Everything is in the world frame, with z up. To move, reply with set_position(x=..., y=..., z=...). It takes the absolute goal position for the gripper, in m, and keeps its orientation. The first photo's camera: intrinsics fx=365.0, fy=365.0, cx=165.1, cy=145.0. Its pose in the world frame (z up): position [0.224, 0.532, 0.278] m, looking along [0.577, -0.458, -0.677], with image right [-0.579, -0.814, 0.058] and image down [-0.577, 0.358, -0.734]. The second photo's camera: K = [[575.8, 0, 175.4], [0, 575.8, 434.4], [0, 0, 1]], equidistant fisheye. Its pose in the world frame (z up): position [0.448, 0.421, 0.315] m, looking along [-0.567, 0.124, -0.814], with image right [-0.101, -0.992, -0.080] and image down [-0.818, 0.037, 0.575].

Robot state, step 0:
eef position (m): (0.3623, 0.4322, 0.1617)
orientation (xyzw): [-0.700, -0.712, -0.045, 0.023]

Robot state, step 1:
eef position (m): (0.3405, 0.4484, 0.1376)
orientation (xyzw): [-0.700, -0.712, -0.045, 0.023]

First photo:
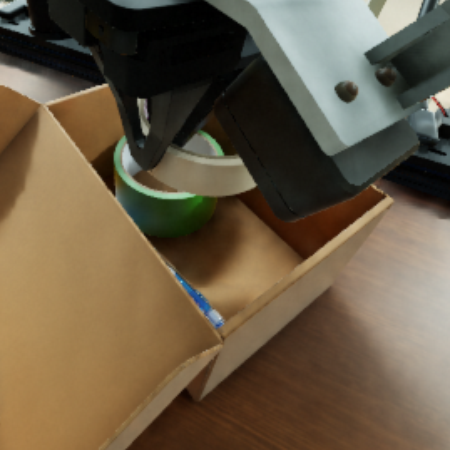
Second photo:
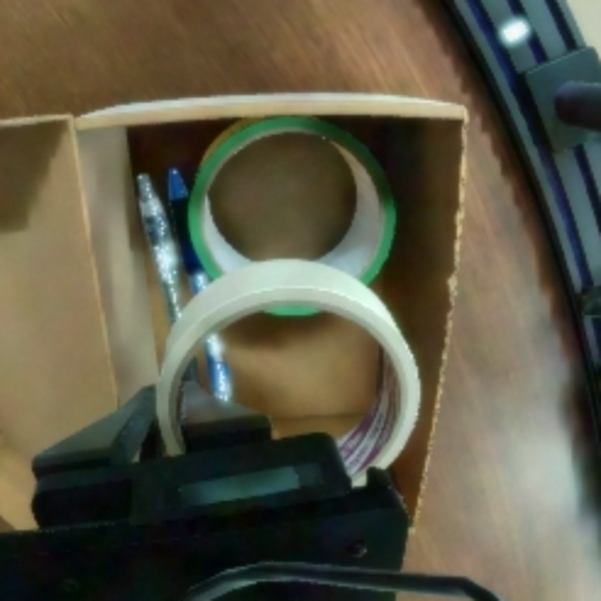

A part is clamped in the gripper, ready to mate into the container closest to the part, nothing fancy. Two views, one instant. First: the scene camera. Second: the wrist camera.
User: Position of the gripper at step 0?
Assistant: (0.3623, 0.4322, 0.1617)
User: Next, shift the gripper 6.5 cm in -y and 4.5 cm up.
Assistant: set_position(x=0.3405, y=0.3834, z=0.1826)
